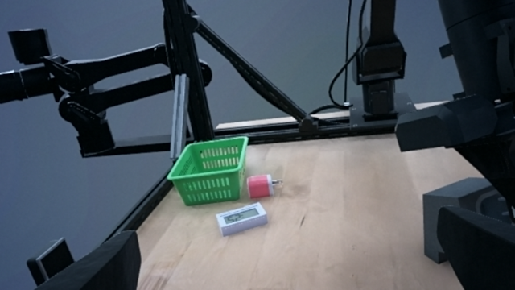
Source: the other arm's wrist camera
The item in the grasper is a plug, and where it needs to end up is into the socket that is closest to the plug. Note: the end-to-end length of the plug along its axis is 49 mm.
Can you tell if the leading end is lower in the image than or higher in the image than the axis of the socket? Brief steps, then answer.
Leading end at [501, 206], socket at [496, 213]
Gap along the axis ≈ 7.1 mm
Pushed straight in, it lands at [494, 205]
Its miss has a component of 8.0 px up in the image
Scale that way ≈ 1.14 px/mm
Offset = 8.0 / 1.14 = 7.0 mm
So: Higher
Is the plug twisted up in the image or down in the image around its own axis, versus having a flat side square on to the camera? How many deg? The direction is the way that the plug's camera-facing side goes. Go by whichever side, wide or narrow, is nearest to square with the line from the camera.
Down, 12 deg
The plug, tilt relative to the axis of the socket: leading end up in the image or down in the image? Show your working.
Leading end at [501, 206]
10 mm back along its center line: [512, 206]
If it were straight, that would be at [511, 207]
The difference has a component of 1.1 px up in the image
At about 1.19 px/mm, that's 1.1 / 1.19 = 0.9 mm
Its rear end leans asin(0.9 / 10) = 5° that way, so its leading end points down in the image
So: Down
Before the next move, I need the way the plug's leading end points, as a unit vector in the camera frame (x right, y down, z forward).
[-0.31, 0.14, 0.94]
